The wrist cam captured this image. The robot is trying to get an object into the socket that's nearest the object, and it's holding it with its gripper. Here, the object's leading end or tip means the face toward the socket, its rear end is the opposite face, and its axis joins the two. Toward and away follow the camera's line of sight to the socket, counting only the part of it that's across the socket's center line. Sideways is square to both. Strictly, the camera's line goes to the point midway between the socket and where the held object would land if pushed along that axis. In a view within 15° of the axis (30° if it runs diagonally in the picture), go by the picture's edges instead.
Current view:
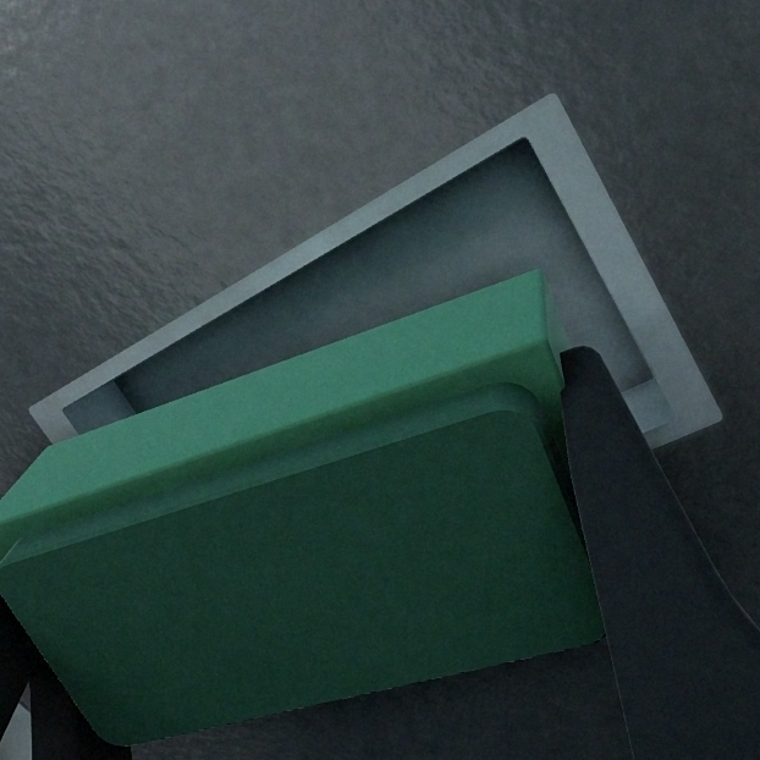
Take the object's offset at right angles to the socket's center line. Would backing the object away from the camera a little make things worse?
Yes
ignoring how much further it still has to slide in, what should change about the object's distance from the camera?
make it closer
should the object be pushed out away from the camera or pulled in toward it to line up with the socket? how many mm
pulled in toward the camera, 5.9 mm
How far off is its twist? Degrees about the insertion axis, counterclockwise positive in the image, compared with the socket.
-8.6
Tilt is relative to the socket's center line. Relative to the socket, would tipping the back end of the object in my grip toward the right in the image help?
No
